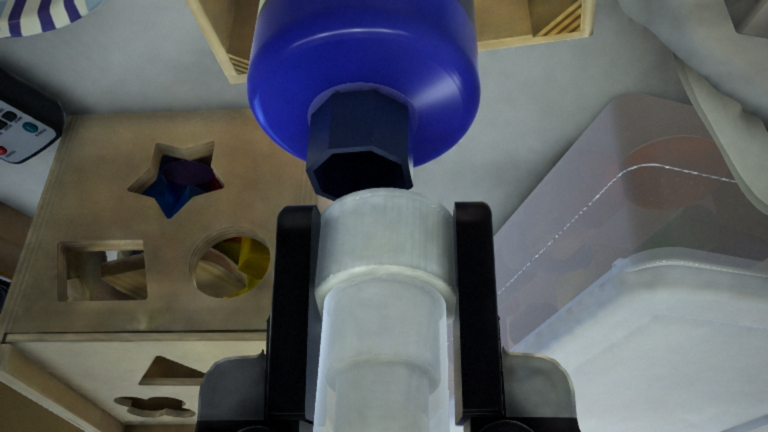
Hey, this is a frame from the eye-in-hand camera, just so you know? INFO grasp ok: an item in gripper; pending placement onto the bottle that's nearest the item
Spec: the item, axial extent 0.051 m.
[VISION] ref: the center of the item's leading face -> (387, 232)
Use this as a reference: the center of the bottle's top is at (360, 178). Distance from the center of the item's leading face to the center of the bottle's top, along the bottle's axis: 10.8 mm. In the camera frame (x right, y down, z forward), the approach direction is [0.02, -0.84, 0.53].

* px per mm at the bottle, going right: 4.9
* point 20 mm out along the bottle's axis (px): (356, 266)
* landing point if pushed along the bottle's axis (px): (387, 187)

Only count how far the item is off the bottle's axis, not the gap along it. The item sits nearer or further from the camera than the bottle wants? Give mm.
Further, 2.9 mm.

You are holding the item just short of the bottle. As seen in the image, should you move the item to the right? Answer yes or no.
No

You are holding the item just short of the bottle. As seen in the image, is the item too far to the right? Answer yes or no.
Yes

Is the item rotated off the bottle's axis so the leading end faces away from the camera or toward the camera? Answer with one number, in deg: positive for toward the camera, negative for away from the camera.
-6
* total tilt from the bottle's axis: 6°
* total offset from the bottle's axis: 6.4 mm
